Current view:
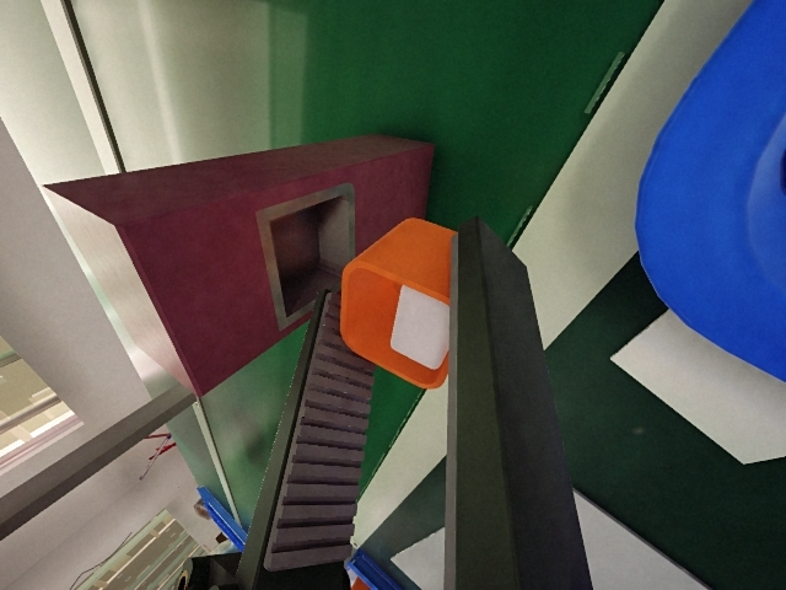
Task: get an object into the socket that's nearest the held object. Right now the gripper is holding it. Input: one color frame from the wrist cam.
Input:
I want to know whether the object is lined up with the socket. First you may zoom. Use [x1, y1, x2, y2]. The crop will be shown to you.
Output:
[210, 110, 480, 380]
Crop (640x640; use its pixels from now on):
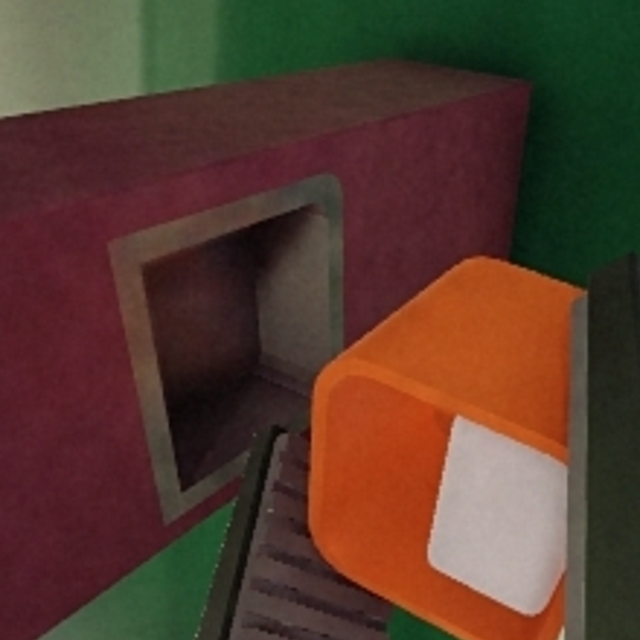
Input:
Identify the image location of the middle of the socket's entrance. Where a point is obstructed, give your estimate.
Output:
(255, 342)
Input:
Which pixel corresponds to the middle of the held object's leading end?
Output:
(383, 394)
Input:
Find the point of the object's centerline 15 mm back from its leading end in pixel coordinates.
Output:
(486, 440)
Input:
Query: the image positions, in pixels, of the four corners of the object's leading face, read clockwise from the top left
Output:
(314, 360), (454, 255), (427, 416), (307, 542)
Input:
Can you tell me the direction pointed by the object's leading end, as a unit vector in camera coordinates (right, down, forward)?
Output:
[-0.87, -0.39, 0.28]
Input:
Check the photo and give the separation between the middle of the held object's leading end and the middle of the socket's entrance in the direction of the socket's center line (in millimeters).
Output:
22
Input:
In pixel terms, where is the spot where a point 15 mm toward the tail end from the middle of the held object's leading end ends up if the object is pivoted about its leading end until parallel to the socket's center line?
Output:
(483, 435)
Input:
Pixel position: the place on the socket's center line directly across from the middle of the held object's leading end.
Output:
(384, 394)
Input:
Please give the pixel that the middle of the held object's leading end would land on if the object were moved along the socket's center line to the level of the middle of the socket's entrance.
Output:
(254, 342)
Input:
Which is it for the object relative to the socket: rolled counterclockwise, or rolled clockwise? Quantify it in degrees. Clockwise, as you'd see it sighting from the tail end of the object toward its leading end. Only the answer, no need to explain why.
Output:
2° counterclockwise
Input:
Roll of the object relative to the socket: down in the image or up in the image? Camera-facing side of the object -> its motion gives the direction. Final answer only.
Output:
Down
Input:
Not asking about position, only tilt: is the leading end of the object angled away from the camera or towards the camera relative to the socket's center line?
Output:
Towards
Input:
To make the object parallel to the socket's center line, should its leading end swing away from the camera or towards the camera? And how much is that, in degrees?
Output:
7° away
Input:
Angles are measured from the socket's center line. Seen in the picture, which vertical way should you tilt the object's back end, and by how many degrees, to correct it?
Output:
Up, 2°
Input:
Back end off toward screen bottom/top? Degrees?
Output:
Toward screen bottom, 2°
